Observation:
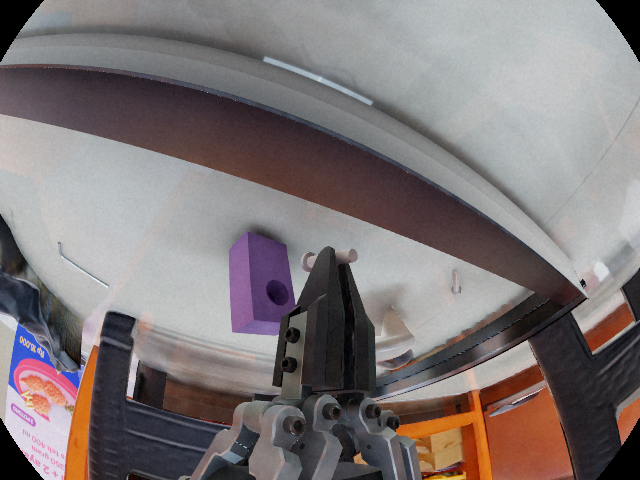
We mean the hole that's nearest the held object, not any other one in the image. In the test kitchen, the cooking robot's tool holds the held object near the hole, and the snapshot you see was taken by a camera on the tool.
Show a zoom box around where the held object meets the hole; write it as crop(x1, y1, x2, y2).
crop(220, 190, 380, 350)
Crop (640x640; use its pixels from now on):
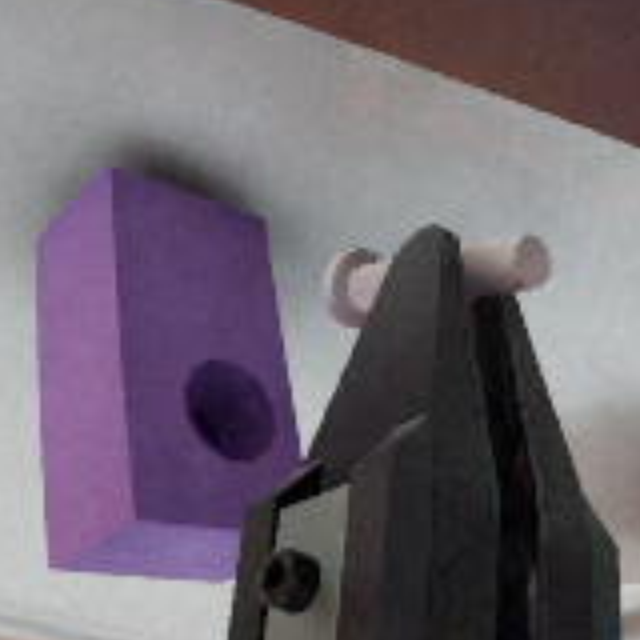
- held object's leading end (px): [355, 289]
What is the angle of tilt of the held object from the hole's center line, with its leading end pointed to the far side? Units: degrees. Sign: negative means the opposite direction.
19.6
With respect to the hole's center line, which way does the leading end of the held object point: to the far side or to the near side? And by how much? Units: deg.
19.6 degrees to the far side
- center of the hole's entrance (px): [231, 409]
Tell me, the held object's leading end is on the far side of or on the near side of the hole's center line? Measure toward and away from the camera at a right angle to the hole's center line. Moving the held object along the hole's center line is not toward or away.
far side
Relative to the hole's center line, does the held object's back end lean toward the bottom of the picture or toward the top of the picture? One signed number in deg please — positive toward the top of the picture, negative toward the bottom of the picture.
-15.8
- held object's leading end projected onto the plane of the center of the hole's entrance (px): [220, 383]
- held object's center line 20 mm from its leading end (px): [465, 272]
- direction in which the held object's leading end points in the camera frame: [-0.63, 0.16, 0.76]
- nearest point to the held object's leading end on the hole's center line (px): [368, 319]
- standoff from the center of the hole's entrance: 28.4 mm
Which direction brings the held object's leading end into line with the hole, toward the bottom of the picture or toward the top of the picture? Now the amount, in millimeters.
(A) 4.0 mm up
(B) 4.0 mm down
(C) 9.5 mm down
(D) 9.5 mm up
B
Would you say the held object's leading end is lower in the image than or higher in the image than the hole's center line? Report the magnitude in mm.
4.0 mm higher
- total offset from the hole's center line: 4.2 mm
